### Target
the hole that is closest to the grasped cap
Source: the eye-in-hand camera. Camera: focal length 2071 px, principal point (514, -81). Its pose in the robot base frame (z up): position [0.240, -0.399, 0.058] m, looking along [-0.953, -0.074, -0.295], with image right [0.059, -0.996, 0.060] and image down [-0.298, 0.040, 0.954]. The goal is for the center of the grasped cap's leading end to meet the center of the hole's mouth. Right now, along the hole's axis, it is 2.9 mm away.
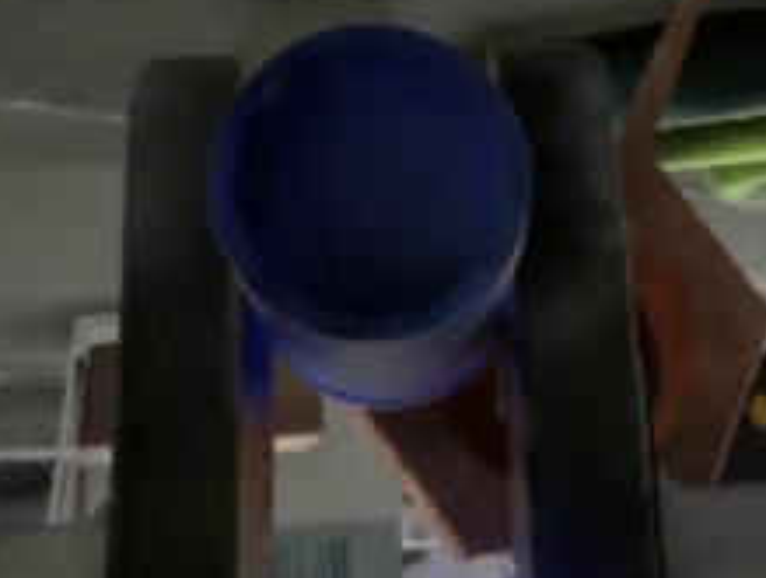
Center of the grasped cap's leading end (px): (385, 270)
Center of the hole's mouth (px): (557, 342)
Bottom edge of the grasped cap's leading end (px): (383, 410)
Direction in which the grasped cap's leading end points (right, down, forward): [-0.04, 0.31, 0.95]
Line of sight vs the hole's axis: 7 deg
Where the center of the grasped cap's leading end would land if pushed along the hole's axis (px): (385, 276)
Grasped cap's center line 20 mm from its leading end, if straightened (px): (385, 225)
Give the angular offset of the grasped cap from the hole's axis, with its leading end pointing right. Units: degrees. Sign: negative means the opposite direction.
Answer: +1
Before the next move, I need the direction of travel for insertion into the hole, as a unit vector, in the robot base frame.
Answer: [-1.00, 0.00, 0.00]
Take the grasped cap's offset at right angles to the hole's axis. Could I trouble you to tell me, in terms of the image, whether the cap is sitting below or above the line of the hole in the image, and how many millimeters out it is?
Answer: Above, 4.6 mm
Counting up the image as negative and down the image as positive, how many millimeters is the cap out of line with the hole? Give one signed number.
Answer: -4.6 mm
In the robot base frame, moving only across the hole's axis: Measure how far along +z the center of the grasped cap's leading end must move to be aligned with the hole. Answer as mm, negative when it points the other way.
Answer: +5.3
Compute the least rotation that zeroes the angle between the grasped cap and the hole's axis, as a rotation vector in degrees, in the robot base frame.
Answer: [0, -1, -1]
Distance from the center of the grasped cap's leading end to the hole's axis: 13.1 mm
